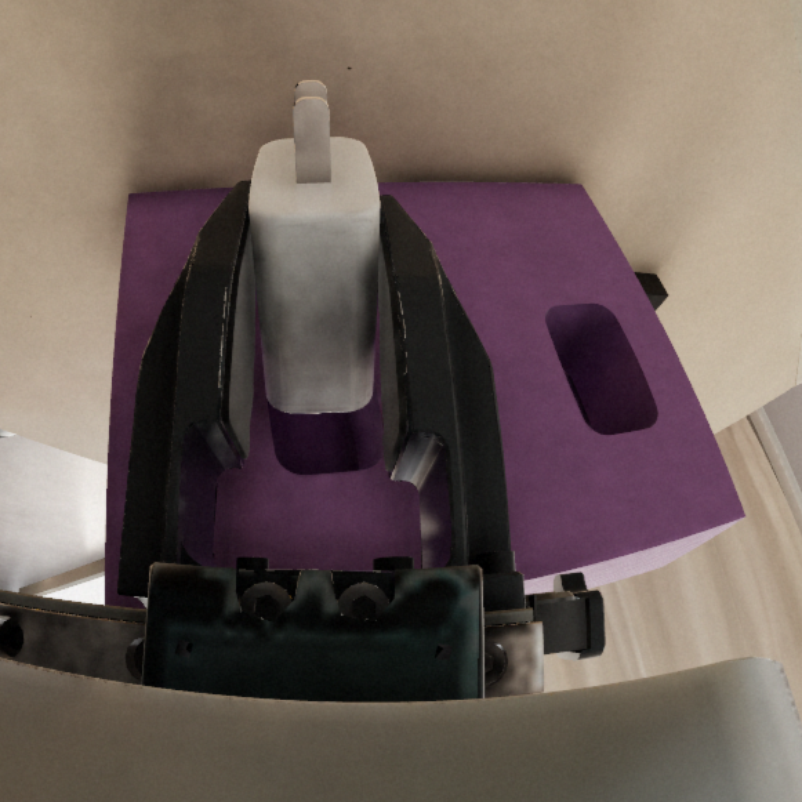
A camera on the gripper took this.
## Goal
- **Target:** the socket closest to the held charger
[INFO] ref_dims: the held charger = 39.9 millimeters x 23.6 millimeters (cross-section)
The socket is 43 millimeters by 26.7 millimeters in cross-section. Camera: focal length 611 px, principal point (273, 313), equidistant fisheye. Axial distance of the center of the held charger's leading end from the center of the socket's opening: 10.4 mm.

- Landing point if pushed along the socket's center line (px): (315, 377)
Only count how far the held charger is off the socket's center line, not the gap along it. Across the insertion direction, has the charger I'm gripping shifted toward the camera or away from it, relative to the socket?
It has shifted away from the camera.
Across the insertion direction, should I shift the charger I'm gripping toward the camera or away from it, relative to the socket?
I should shift it toward the camera.
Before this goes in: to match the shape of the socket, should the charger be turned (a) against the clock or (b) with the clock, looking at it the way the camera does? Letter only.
a
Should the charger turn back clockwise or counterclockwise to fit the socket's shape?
counterclockwise
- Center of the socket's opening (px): (321, 391)
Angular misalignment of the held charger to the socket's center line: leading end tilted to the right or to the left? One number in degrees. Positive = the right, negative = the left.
8
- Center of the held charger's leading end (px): (318, 353)
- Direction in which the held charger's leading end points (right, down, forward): [0.06, 0.82, 0.57]
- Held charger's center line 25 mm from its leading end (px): (316, 259)
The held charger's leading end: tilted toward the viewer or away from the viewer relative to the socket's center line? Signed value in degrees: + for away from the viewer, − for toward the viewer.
-16
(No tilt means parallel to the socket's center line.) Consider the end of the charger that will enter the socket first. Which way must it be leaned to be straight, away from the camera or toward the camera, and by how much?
Away from the camera, 16°
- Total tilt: 18°
